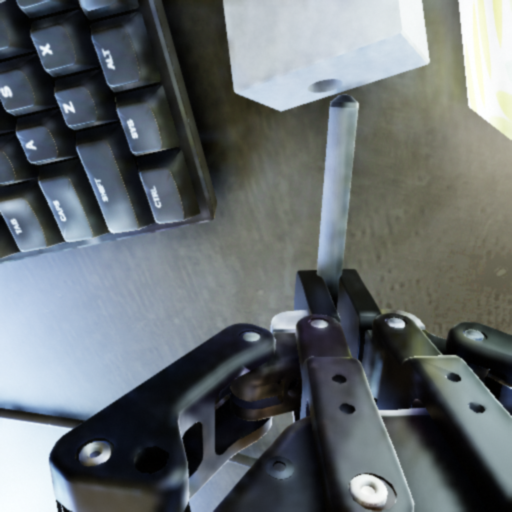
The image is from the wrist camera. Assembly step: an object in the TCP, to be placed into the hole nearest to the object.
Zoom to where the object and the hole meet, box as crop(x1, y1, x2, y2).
crop(270, 50, 390, 170)
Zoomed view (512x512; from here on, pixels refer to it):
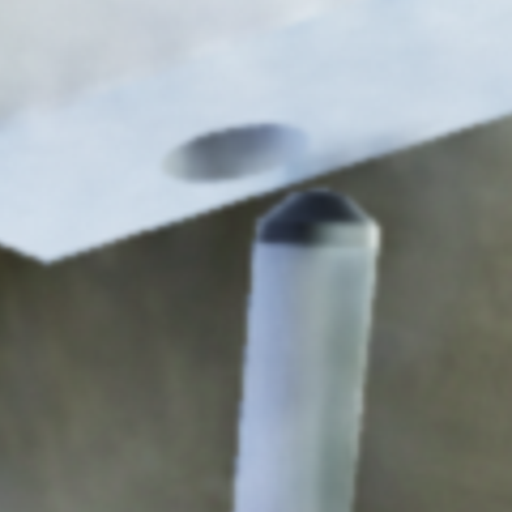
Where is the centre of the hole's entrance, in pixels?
(235, 154)
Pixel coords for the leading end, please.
(320, 188)
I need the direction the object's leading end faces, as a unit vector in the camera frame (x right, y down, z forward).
[0.03, -0.94, -0.34]
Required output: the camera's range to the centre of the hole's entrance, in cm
14.8 cm
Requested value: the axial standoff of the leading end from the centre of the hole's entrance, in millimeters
1.4
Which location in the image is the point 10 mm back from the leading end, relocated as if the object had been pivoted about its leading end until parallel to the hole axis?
(338, 329)
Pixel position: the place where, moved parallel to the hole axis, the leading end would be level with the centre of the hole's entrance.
(318, 167)
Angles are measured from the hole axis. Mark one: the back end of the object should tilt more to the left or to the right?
right
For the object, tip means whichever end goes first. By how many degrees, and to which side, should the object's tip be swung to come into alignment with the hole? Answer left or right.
12.2 degrees, left
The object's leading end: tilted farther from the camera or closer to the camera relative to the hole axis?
Closer
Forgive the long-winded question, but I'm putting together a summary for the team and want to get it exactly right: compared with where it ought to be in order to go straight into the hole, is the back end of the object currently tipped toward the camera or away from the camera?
Away
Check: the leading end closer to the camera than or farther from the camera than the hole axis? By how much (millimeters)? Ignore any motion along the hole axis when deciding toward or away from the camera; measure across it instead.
5.9 mm farther
